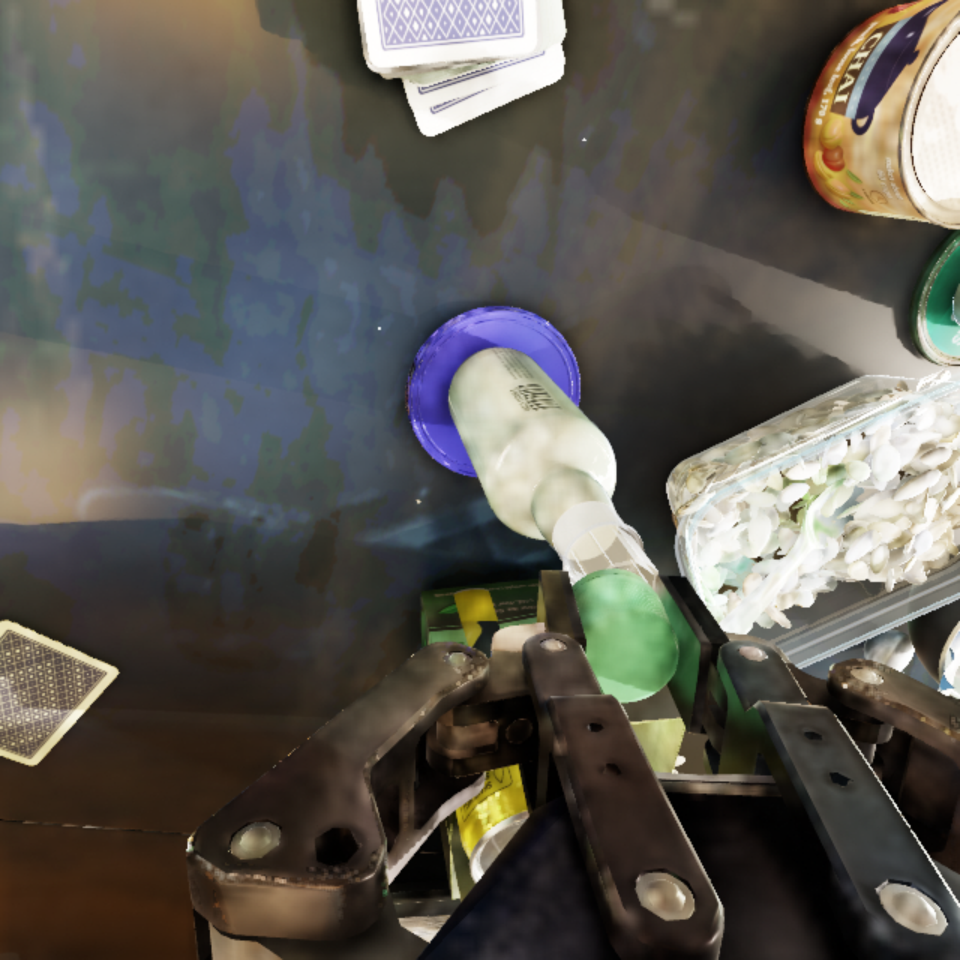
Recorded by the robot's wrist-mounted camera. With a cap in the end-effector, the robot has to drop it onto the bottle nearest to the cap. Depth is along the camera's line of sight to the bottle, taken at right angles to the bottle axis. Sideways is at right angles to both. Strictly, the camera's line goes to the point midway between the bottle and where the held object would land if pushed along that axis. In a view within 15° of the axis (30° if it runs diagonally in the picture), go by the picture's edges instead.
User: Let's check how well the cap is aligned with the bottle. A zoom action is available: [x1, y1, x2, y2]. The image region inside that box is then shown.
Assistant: [500, 550, 700, 750]
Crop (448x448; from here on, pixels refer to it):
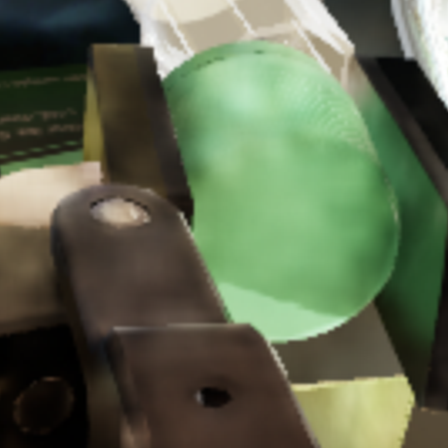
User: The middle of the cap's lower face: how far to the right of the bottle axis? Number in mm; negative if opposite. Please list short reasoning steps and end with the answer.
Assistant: Leading end at [245, 137], bottle at [278, 89]
Gap along the axis ≈ 7.2 mm
Pushed straight on, it lands at [223, 99]
Its miss has a component of 52.2 px to the left
Scale that way ≈ 8.32 px/mm
Offset = 52.2 / 8.32 = 6.3 mm
Final answer: -6.3
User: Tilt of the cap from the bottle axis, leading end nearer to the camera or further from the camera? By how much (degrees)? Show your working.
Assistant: Leading end at [245, 137]
20 mm back along its center line: [278, 237]
If it were straight, that would be at [318, 261]
The difference has a component of 34.4 px nearer to the camera
At about 6.69 px/mm, that's 34.4 / 6.69 = 5.1 mm
Its back end leans asin(5.1 / 20) = 15° that way, so its leading end points further from the camera
Final answer: 15° further
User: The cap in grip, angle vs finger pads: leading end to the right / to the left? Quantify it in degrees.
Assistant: 0°
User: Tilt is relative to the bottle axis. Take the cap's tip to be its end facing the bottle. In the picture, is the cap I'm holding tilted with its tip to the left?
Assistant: No
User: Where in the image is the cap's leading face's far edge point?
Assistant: [293, 220]
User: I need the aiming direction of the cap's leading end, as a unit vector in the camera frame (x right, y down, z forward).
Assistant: [0.03, -0.31, 0.95]
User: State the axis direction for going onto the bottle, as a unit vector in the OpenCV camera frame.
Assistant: [-0.20, -0.46, 0.87]
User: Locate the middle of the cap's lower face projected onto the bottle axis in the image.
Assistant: [302, 126]
